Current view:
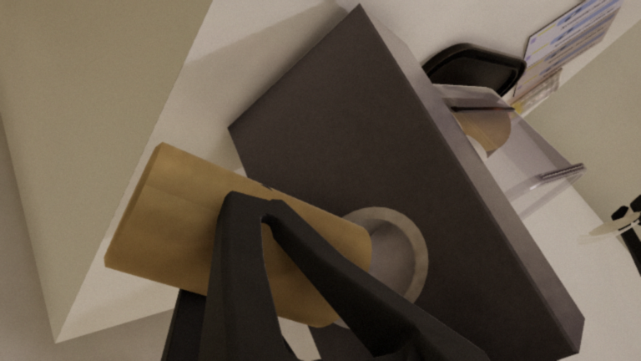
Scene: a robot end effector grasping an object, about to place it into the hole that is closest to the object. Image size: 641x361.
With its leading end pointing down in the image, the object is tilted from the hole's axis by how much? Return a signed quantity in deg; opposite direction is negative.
27.2

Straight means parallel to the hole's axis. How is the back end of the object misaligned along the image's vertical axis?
Tilted up

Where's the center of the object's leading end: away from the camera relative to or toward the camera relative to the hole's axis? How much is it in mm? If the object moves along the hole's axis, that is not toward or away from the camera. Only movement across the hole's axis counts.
Away, 0.8 mm

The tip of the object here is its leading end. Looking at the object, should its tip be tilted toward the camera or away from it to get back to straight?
away

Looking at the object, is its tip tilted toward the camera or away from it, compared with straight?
toward

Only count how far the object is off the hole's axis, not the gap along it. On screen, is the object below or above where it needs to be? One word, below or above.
below

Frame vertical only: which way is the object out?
Toward the bottom

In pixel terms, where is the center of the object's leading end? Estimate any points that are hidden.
(337, 276)

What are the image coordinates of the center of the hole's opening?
(363, 268)

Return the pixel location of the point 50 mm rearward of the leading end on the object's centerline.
(201, 227)

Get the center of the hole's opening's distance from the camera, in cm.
16.6 cm

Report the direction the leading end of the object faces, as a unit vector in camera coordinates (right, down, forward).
[0.84, 0.39, 0.38]

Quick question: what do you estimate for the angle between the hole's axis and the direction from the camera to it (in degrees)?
29.0°

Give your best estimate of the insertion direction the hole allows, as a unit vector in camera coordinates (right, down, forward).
[0.56, 0.07, 0.83]

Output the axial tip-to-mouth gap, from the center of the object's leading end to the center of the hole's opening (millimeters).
18.6 mm

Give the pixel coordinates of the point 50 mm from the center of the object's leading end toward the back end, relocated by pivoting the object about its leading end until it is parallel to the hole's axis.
(232, 300)

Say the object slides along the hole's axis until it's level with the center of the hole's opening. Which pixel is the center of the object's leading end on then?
(362, 271)

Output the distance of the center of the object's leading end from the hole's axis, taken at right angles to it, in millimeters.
1.1 mm
